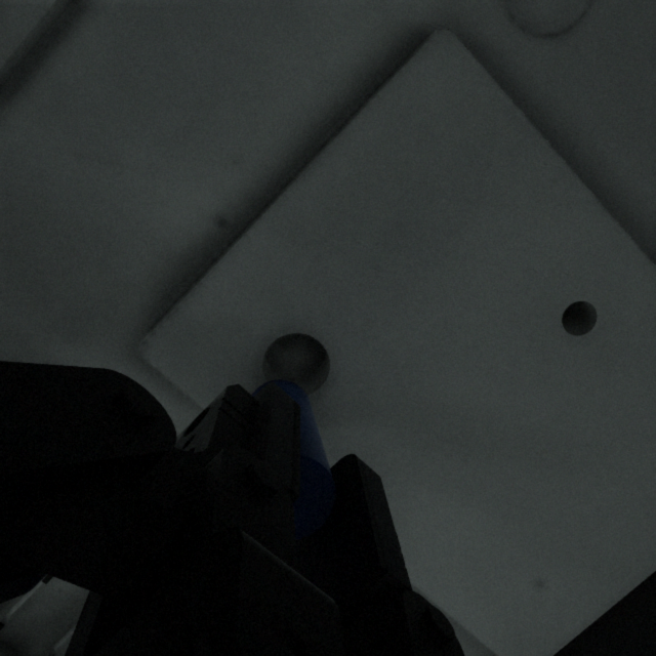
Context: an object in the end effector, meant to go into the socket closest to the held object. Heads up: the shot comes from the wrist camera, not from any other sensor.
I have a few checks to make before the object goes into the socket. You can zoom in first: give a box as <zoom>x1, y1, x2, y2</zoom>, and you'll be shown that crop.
<zoom>180, 270, 400, 490</zoom>
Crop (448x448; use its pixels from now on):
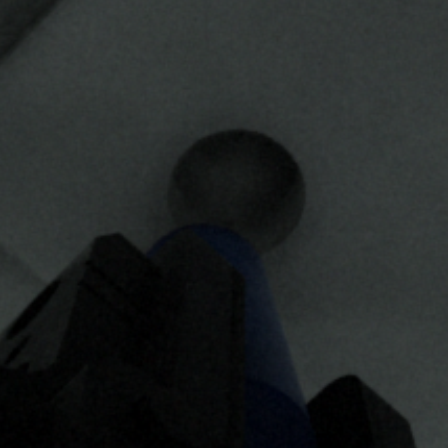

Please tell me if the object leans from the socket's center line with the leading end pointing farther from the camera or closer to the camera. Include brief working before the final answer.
If it were straight, the object would be seen about 23° from end-on
It's seen about 18° from end-on
Its back end leans 23 - 18 = 5° closer to the camera, so its leading end points farther from the camera
Answer: farther

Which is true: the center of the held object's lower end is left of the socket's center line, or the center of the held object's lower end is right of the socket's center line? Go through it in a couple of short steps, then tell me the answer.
Leading end at (201, 285), socket at (236, 195)
Gap along the axis ≈ 4.6 mm
Pushed straight in, it lands at (201, 271)
Its miss has a component of 35.4 px left
Scale that way ≈ 8.05 px/mm
Offset = 35.4 / 8.05 = 4.4 mm
Answer: left

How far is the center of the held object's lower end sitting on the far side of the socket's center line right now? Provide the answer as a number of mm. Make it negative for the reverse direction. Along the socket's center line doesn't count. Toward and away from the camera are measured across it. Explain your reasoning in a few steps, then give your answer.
Leading end at (201, 285), socket at (236, 195)
Gap along the axis ≈ 4.6 mm
Pushed straight in, it lands at (201, 271)
Its miss has a component of 75.3 px farther from the camera
Scale that way ≈ 7.52 px/mm
Offset = 75.3 / 7.52 = 10.0 mm
Answer: 10.0

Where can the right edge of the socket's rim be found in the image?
(305, 194)

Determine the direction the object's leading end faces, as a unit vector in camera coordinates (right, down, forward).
[-0.13, -0.19, 0.97]

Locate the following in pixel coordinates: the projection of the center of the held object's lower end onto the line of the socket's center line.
(237, 207)
